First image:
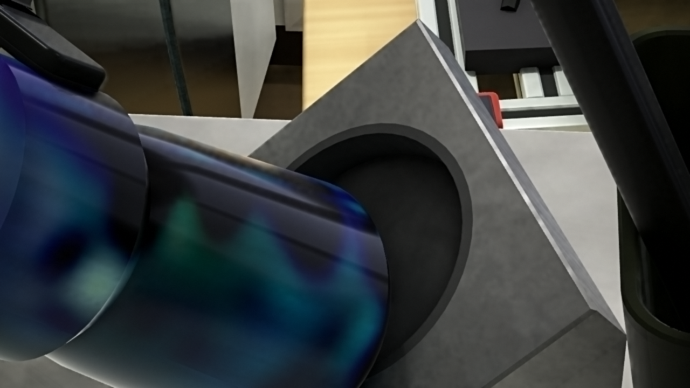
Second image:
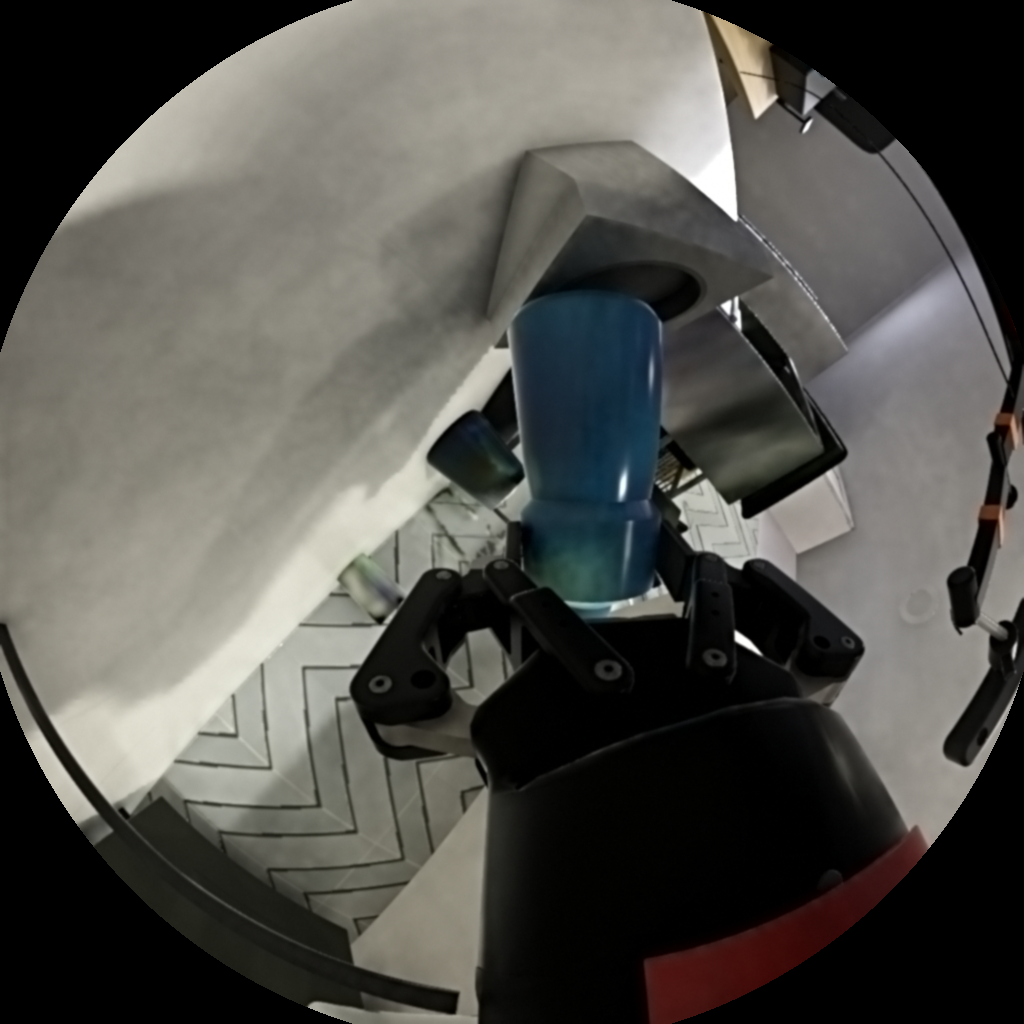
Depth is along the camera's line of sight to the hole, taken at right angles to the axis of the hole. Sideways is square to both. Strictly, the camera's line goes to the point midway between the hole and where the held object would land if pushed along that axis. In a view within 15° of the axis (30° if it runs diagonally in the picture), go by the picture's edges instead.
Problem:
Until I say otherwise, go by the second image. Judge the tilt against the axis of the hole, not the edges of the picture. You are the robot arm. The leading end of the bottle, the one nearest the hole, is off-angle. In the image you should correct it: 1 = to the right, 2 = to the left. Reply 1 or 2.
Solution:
2
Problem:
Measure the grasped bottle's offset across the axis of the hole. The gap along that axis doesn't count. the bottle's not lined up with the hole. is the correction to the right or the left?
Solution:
to the right
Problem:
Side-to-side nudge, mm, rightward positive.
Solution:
21.9 mm
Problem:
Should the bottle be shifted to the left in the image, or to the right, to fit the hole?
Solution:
It should be shifted to the right.
